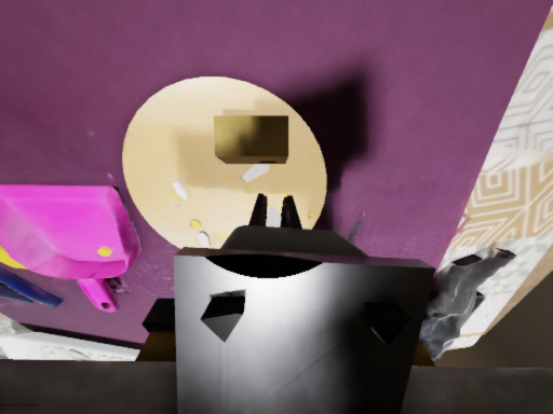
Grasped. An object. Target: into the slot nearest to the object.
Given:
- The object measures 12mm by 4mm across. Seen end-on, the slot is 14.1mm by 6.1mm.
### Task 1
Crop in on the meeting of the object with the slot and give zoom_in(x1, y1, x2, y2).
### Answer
zoom_in(200, 130, 330, 260)
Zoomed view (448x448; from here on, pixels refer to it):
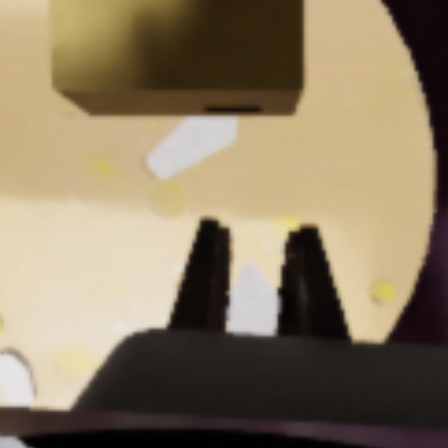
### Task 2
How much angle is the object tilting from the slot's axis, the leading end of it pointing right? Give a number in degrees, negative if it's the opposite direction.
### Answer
-2
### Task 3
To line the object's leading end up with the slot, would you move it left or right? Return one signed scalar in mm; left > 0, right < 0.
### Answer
3.3
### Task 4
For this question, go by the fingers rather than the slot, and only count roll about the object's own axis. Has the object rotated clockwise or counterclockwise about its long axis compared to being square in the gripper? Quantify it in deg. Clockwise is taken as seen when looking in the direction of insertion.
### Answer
Can't tell exactly from this view: somewhere between 7 degrees clockwise and 26 degrees counterclockwise. I'd look again from closer, or from another side.
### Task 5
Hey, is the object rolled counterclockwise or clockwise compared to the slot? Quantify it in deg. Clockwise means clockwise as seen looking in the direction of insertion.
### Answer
Hard to tell from this view: somewhere between 12 degrees clockwise and 20 degrees counterclockwise. I'd look again from closer, or from another side.
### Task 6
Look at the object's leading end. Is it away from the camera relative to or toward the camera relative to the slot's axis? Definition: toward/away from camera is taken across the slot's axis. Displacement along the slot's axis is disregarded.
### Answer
toward
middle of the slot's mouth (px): (233, 109)
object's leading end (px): (249, 261)
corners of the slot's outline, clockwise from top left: (203, 106), (263, 106), (262, 111), (205, 112)
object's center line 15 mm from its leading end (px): (252, 328)
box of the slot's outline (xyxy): [203, 106, 263, 112]
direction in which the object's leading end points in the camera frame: [-0.04, -1.00, -0.09]
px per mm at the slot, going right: 4.1
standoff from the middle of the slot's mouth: 36.4 mm
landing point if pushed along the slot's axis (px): (247, 95)
